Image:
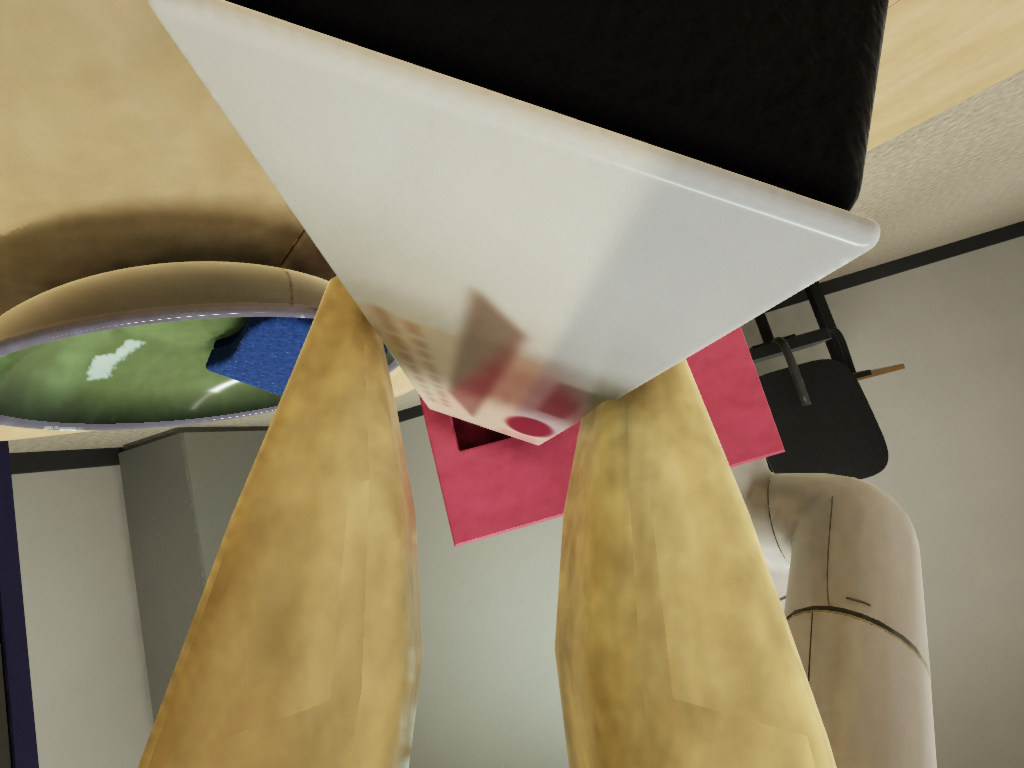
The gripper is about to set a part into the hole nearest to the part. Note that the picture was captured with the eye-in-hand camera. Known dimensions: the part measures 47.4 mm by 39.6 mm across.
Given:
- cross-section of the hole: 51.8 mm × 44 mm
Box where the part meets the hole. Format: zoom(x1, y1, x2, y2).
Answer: zoom(280, 0, 800, 520)
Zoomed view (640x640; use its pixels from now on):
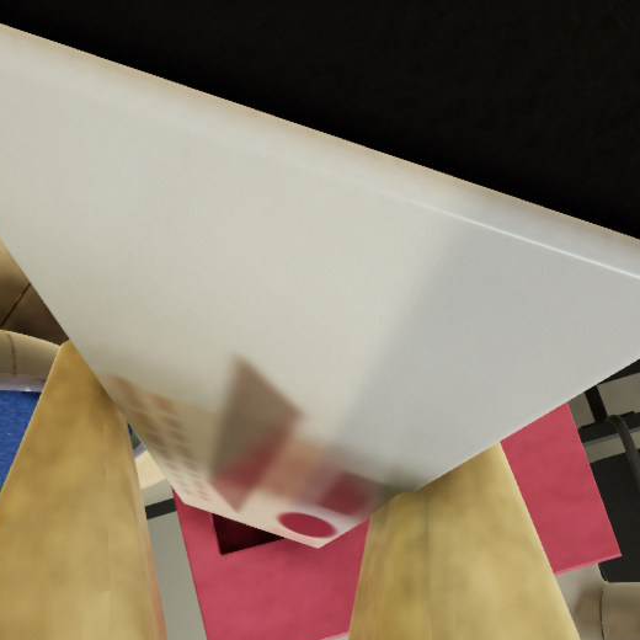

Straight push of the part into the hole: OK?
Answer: Not yet. Tilt the part's rear end 3° down in the image, pivoting on its leading end. Twist it 33° counterclockwise, as seen from its rear end. Move the part 3 mm right. Then guide it straight in.

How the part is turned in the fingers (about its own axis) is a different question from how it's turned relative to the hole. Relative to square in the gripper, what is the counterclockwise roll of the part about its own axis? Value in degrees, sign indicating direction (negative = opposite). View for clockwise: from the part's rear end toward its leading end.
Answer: -18

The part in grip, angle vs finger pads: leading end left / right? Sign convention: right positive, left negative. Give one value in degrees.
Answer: -1

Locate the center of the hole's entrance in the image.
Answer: [277, 473]

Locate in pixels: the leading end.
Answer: [269, 471]

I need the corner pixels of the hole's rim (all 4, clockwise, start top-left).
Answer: [189, 430], [332, 396], [367, 516], [219, 555]

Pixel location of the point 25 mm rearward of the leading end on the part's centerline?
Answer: [273, 452]

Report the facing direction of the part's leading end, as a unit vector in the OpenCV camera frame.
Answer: [-0.07, 0.22, 0.97]

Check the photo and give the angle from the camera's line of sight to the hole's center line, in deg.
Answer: 10

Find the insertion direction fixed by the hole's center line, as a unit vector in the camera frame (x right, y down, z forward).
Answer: [-0.07, 0.16, 0.98]

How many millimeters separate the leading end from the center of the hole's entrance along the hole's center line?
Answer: Hard to tell when looking along the axis: probably 0 to 7 mm. A look from the side would help.

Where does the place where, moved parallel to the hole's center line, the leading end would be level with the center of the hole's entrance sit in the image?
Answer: [269, 473]

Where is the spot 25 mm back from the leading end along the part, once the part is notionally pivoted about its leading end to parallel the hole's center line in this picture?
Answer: [272, 456]
